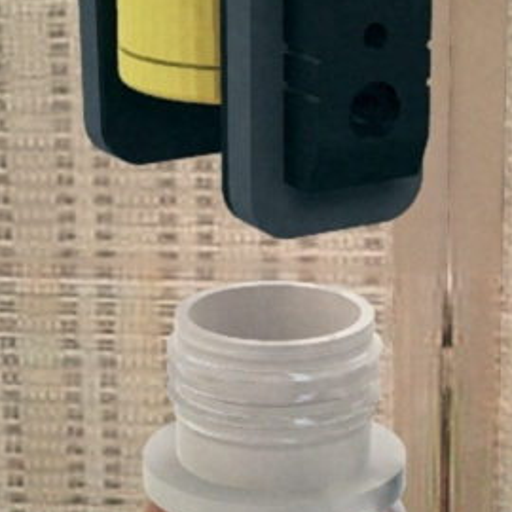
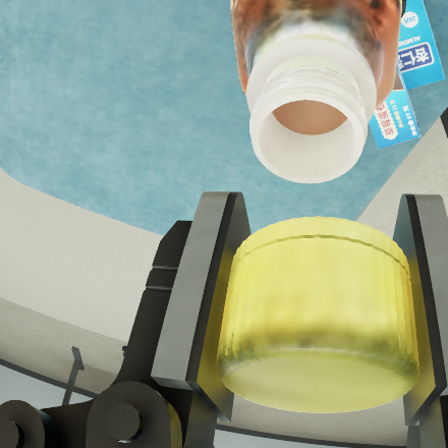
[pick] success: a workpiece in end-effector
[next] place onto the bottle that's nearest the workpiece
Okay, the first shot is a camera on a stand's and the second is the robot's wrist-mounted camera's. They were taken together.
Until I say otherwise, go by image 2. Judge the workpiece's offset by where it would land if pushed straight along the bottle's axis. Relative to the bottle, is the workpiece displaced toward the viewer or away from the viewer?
Away from the viewer
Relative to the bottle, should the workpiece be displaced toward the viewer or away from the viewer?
Toward the viewer
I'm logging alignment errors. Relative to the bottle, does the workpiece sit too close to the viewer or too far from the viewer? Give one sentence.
It sits too far from the viewer.
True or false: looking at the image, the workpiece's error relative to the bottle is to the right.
True
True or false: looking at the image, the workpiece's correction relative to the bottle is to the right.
False
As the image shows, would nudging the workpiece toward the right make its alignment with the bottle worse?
Yes
